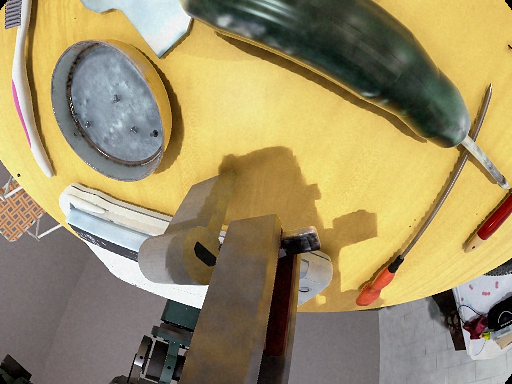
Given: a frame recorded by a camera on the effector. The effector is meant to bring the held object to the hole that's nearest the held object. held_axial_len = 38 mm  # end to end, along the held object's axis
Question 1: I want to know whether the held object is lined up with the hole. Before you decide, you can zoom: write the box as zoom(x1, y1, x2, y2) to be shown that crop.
zoom(190, 170, 350, 330)
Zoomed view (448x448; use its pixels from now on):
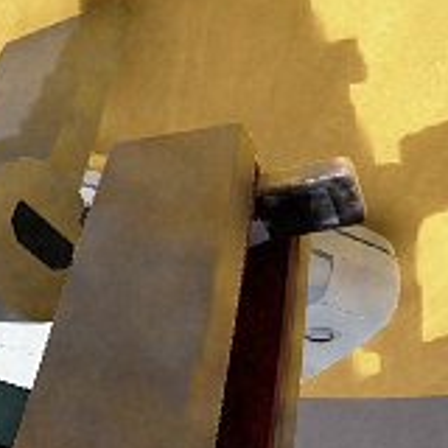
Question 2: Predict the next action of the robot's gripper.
Swing the held object's tail end 5° closer to the camera, pivoting on its leading end. Shift the held object 4.3 mm closer to the camera. Then slide it straight in.
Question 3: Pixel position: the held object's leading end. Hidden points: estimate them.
[97, 236]
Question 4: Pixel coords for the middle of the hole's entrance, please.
[42, 240]
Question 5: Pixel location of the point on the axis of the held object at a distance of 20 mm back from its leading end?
[227, 217]
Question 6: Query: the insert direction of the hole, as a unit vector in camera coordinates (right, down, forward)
[-0.86, 0.25, 0.45]
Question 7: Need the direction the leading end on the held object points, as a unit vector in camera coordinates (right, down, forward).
[-0.90, 0.25, 0.37]
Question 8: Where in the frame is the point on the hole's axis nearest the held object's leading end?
[77, 236]
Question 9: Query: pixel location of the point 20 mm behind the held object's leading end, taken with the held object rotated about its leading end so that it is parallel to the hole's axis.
[221, 218]
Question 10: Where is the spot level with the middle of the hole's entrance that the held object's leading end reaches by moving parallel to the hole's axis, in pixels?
[62, 240]
